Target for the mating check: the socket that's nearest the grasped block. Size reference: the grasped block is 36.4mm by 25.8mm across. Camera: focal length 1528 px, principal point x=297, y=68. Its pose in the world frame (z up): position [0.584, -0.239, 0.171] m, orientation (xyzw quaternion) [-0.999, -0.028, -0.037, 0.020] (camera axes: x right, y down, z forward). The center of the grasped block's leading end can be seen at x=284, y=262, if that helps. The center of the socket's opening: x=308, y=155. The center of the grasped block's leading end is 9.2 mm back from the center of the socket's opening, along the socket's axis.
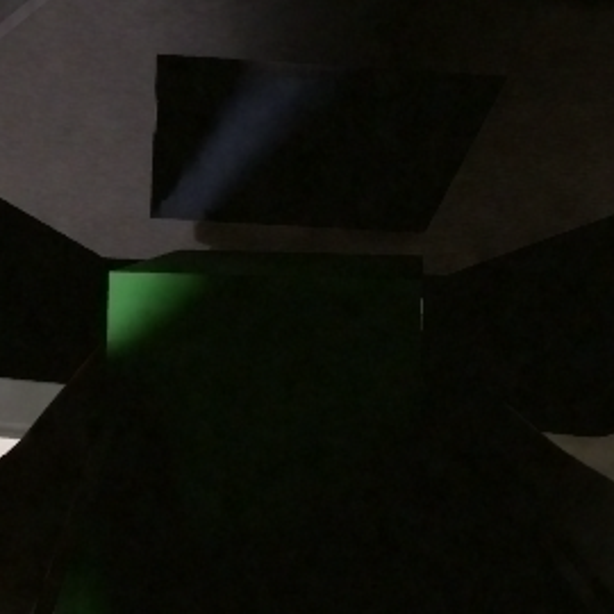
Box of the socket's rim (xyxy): [150, 54, 508, 232]
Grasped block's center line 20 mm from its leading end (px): x=279, y=478
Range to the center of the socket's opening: 14.4 cm
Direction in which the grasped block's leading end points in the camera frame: [0.02, -1.00, 0.07]
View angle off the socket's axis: 68°
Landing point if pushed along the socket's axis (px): x=286, y=170
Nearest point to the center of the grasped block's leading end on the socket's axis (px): x=306, y=249
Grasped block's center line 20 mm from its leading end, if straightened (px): x=278, y=479

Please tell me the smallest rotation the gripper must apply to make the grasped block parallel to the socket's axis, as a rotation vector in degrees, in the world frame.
[-21, -1, -2]

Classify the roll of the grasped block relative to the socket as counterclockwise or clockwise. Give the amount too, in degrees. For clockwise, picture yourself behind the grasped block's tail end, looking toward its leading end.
10° counterclockwise

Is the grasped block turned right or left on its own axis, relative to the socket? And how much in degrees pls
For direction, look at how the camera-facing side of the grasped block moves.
10° left

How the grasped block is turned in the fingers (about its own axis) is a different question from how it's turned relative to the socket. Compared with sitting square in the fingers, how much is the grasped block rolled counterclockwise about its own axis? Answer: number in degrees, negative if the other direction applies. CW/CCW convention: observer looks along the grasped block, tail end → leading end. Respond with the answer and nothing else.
9

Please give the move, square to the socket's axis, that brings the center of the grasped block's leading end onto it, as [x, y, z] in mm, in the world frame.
[1.7, 1.7, 3.9]

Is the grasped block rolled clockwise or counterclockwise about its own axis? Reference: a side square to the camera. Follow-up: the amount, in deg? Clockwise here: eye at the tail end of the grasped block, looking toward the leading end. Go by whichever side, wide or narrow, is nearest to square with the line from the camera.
5° counterclockwise

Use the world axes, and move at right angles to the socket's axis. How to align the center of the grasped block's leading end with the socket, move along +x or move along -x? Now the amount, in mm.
1.7 mm +x

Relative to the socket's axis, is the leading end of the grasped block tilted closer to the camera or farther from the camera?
Closer

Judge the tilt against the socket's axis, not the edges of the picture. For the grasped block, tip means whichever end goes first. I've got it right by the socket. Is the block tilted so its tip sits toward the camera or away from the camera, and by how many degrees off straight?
Tip toward the camera, 22°

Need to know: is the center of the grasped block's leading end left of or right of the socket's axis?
Left

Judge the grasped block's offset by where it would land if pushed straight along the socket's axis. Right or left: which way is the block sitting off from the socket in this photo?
left

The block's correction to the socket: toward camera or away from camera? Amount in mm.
Toward camera, 4.1 mm.

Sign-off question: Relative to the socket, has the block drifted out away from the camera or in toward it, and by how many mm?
Out away from the camera, 4.1 mm
